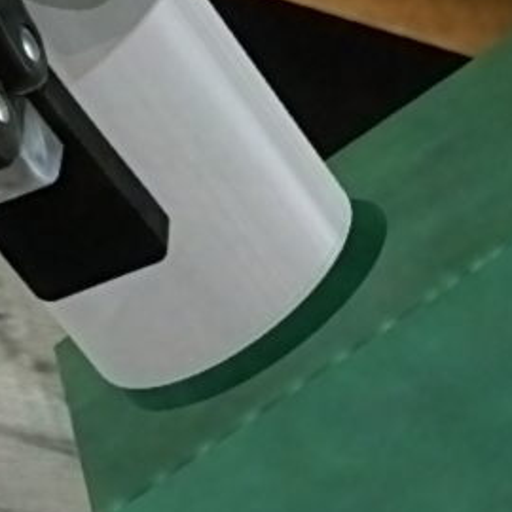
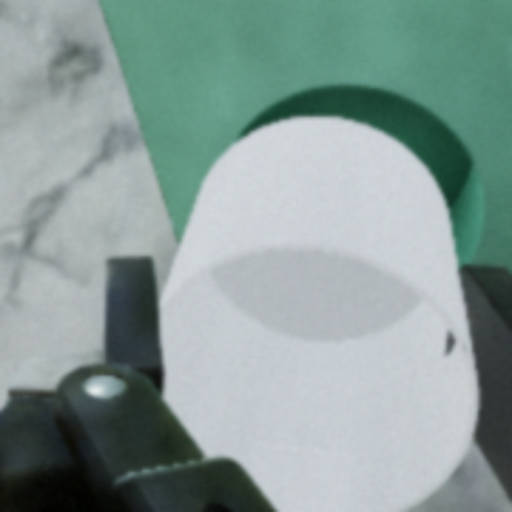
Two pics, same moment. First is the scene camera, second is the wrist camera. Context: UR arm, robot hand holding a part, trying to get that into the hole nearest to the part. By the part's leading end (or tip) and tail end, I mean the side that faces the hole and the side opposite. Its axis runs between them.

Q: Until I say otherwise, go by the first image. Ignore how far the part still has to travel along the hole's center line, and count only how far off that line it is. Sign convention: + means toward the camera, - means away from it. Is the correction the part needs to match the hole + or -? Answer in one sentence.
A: The correction is +.

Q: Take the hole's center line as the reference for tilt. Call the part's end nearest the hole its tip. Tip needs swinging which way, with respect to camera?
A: Toward the camera.

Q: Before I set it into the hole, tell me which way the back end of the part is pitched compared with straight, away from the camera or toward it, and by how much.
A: Toward the camera by 1.6°

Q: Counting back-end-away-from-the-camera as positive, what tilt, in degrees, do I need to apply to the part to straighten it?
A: 1.6 degrees

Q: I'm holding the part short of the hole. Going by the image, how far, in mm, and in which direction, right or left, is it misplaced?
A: 1.9 mm, left

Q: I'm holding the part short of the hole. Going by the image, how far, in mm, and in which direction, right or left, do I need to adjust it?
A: 1.9 mm, right

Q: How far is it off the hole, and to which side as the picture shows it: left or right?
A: 1.9 mm to the left
